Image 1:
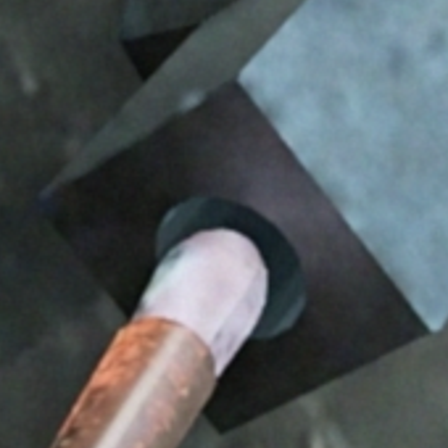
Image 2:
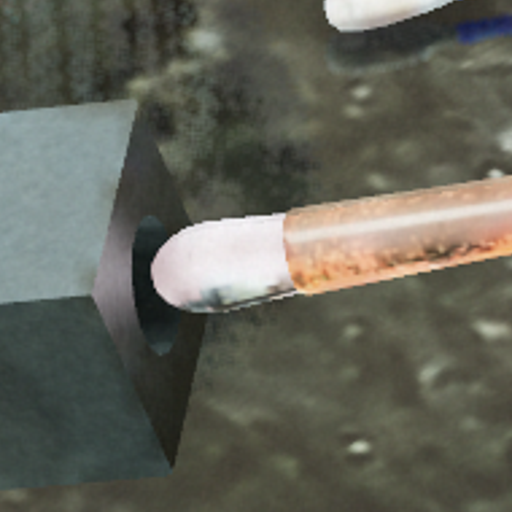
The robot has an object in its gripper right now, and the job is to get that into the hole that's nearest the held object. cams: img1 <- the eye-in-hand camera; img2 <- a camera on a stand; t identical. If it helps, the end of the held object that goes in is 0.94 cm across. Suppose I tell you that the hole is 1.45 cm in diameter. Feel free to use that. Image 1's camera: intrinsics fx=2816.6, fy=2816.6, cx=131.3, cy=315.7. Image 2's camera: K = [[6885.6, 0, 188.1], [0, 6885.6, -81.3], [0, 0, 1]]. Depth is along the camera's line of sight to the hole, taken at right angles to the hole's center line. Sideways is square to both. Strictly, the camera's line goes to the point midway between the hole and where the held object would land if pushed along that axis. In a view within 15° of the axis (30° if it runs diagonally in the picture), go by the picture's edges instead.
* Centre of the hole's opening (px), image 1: x=230, y=268
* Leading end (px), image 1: x=235, y=247
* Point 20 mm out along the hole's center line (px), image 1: x=127, y=393
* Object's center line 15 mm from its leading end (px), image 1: x=171, y=353
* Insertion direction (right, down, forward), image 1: [0.45, -0.53, 0.72]
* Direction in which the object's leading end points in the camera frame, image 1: [0.39, -0.60, 0.70]
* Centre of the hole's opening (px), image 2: x=156, y=284
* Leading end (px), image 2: x=153, y=277
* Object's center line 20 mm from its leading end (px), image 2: x=336, y=245
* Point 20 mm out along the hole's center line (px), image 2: x=337, y=267
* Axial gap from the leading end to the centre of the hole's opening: 0.8 mm
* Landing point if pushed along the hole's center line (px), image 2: x=145, y=278
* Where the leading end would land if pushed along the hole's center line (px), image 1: x=240, y=242
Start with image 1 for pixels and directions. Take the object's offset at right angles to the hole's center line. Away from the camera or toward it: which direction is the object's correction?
Away from the camera.
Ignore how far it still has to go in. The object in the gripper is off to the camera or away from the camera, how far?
To the camera, 3.1 mm.
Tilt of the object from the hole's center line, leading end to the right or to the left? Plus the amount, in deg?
6° left
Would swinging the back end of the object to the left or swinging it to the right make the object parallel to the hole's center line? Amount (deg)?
6° left
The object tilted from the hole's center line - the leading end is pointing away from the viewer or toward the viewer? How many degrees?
1° toward
